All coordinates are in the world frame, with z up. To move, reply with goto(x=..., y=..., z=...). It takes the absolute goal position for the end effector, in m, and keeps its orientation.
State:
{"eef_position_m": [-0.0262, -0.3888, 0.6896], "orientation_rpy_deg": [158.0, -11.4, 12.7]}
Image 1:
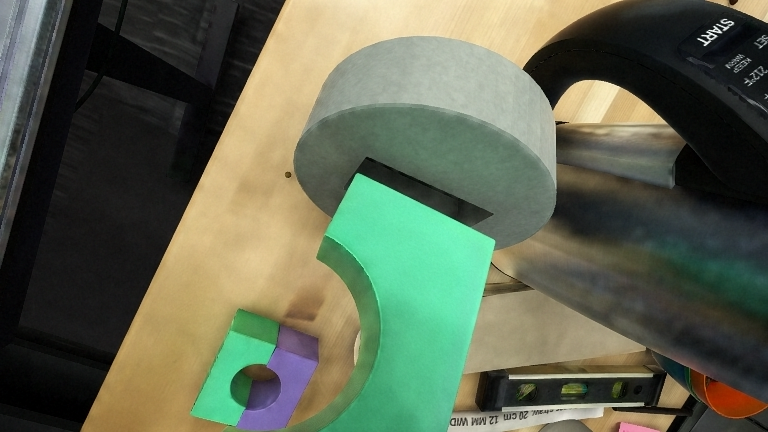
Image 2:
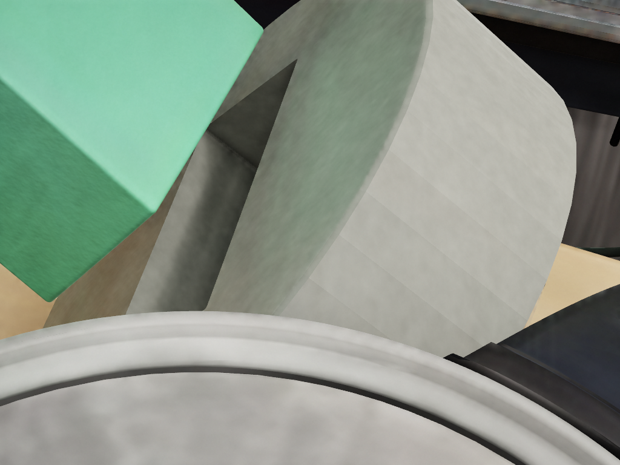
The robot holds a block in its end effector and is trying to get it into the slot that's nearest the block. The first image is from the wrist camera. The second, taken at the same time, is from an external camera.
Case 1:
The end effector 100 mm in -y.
goto(x=-0.0262, y=-0.4888, z=0.6896)
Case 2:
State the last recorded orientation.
[158.0, -11.4, 12.7]
